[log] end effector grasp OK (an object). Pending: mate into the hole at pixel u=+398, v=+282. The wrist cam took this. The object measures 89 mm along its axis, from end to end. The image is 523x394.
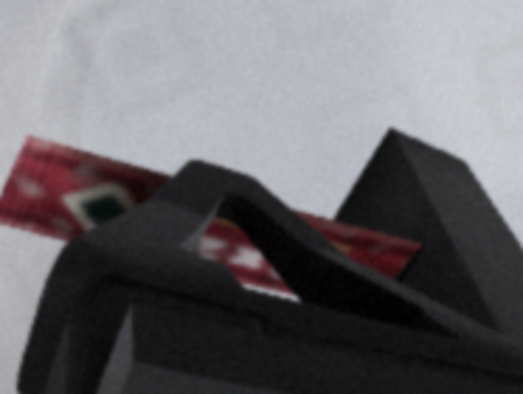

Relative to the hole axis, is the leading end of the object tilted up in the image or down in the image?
Up
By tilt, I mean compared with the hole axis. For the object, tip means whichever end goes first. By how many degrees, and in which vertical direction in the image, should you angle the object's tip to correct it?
5° down
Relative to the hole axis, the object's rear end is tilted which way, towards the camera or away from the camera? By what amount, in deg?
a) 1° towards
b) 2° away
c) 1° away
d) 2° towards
d
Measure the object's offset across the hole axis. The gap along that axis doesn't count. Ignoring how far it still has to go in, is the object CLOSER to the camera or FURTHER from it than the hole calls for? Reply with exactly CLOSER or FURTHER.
CLOSER
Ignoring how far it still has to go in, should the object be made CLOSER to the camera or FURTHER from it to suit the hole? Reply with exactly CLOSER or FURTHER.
FURTHER
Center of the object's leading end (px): [392, 278]
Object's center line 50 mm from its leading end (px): [186, 228]
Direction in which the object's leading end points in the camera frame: [0.84, 0.25, 0.49]
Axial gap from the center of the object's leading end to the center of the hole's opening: 8.0 mm
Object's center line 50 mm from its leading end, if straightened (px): [190, 206]
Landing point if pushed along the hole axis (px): [420, 288]
